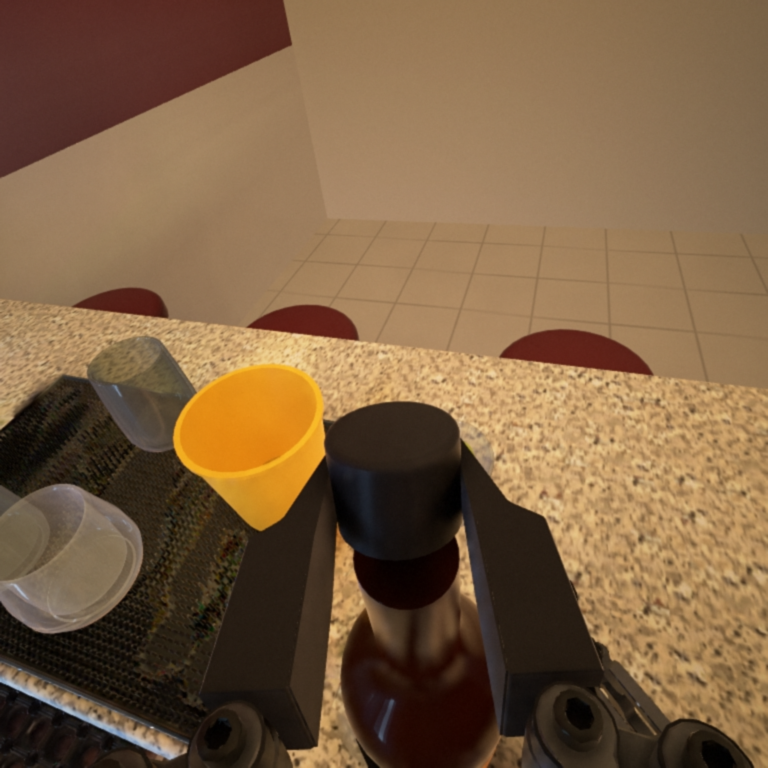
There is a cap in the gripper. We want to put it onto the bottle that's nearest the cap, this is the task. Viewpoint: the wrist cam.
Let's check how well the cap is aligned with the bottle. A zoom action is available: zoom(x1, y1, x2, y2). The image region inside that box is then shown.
zoom(270, 390, 550, 670)
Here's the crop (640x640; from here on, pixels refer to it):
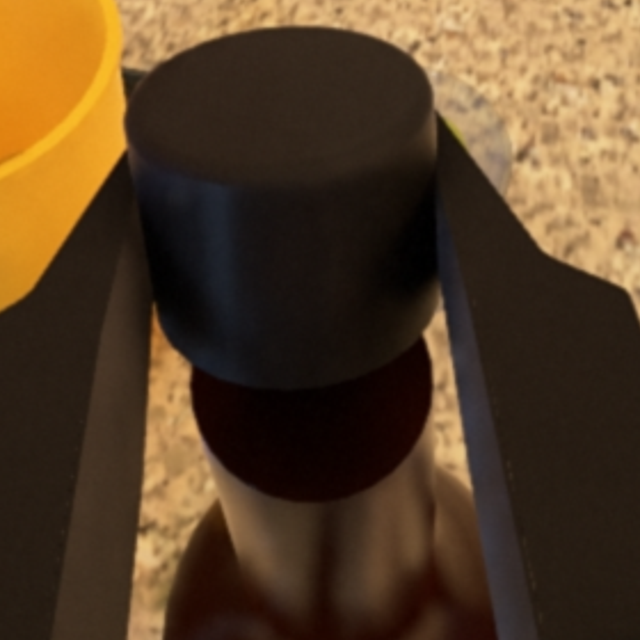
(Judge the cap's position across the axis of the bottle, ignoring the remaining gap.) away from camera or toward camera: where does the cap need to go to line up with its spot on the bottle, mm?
toward camera, 4 mm
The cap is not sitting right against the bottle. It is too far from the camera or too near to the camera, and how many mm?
Too far from the camera, by 4 mm.
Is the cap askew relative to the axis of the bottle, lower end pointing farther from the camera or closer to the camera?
closer
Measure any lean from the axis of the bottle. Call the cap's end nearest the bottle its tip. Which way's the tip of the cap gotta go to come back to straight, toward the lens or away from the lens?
Away
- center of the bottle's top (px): (309, 370)
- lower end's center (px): (296, 281)
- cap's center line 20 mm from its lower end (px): (279, 122)
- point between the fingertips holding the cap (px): (284, 123)
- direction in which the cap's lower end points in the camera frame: [0.10, 0.92, 0.39]
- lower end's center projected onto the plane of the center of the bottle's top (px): (305, 336)
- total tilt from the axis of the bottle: 22°
